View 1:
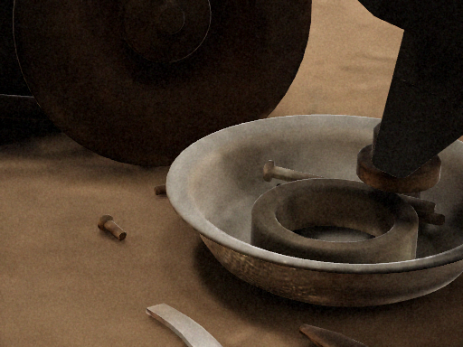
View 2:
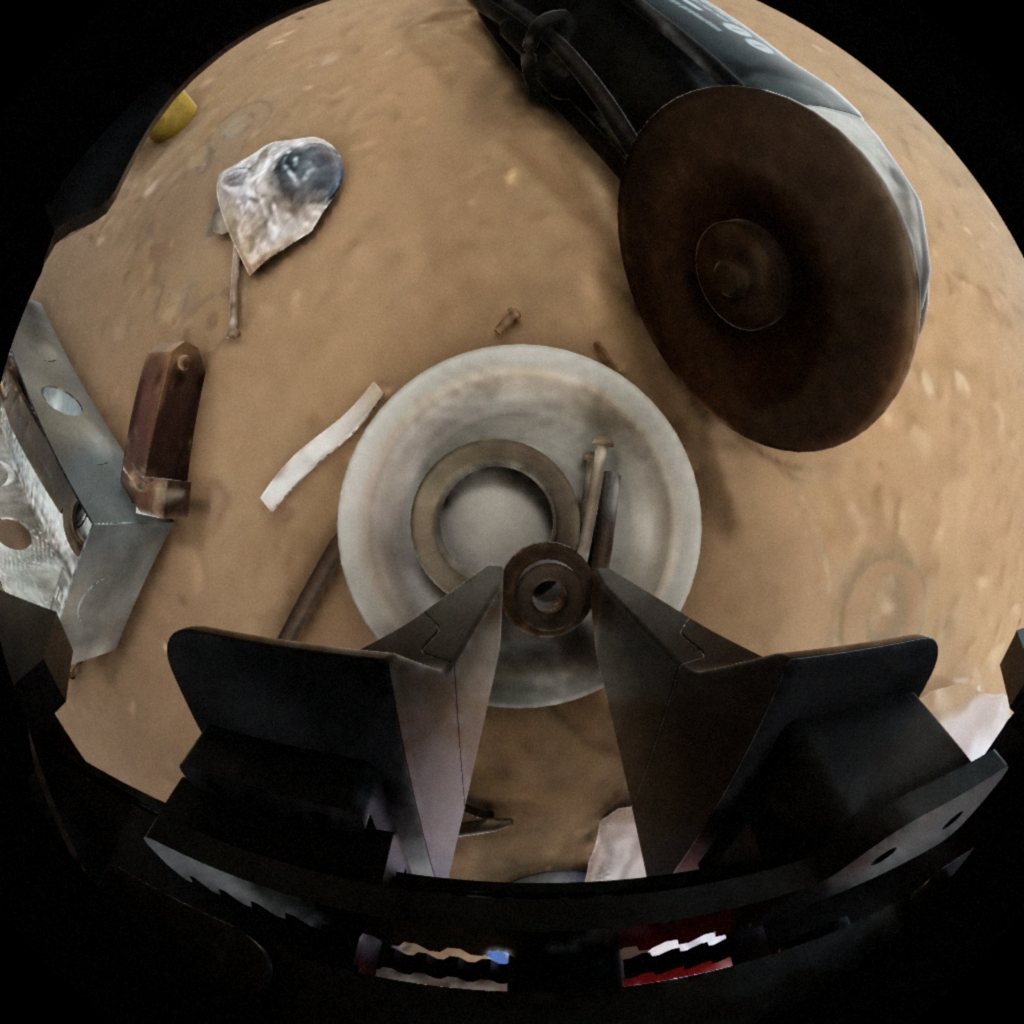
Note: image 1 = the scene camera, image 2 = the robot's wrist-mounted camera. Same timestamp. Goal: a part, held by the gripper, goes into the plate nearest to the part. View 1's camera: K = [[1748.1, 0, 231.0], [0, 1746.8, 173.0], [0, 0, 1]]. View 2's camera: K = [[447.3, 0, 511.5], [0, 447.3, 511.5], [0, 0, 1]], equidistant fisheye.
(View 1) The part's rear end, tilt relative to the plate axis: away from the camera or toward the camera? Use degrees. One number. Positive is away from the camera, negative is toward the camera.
0

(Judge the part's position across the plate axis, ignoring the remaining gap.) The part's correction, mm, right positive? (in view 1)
-16 mm

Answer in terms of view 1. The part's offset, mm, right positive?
16 mm

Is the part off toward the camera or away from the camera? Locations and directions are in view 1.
away from the camera

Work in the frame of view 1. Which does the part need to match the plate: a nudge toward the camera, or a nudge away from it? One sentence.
It needs a nudge toward the camera.

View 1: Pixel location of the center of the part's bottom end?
(397, 175)

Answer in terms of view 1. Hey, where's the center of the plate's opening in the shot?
(342, 183)

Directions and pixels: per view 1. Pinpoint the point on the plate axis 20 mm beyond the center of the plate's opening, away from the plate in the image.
(346, 122)

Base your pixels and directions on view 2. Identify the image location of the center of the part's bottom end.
(546, 587)

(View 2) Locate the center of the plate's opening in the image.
(520, 528)

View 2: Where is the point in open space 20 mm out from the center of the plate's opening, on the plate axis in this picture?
(520, 532)

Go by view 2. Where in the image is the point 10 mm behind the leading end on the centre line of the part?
(548, 594)

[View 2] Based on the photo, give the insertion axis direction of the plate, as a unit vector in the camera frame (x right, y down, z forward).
[0.01, 0.00, 1.00]

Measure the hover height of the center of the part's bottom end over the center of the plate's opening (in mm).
1

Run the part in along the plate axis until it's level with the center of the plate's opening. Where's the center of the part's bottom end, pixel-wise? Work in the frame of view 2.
(545, 586)

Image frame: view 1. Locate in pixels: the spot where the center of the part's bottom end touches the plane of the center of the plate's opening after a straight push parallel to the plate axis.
(397, 179)

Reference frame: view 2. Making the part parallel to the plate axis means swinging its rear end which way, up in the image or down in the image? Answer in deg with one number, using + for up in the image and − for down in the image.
0
